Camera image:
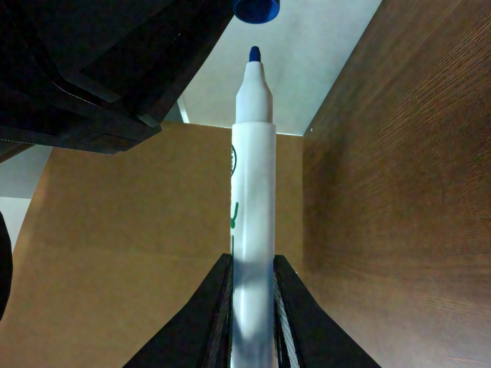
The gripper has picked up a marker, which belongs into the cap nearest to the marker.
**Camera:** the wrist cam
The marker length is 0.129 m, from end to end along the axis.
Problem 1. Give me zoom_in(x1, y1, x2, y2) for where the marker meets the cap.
zoom_in(180, 0, 330, 150)
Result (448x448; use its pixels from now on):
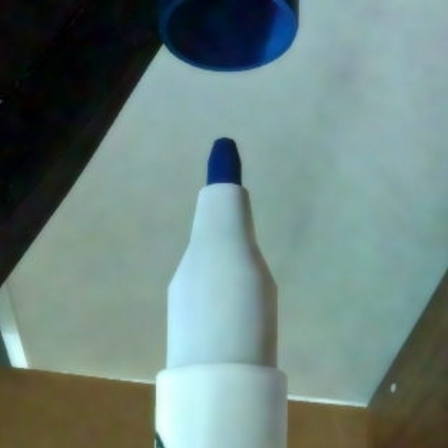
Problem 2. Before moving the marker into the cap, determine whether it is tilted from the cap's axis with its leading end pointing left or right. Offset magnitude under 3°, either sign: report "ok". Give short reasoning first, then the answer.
Leading end at (224, 137)
30 mm back along its center line: (221, 397)
If it were straight, that would be at (219, 396)
The difference has a component of 1.8 px right
At about 8.5 px/mm, that's 1.8 / 8.5 = 0.2 mm
Its back end leans asin(0.2 / 30) = 0° that way
Answer: ok
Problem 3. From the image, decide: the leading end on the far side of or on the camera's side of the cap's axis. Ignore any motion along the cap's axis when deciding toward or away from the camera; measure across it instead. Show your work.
Leading end at (224, 137), cap at (228, 31)
Gap along the axis ≈ 9.1 mm
Pushed straight in, it lands at (226, 57)
Its miss has a component of 25.8 px away from the camera
Scale that way ≈ 5.51 px/mm
Offset = 25.8 / 5.51 = 4.7 mm
Answer: Far side
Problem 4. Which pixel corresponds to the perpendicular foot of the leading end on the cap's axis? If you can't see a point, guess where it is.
(226, 115)
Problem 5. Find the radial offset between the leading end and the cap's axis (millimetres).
4.7 mm
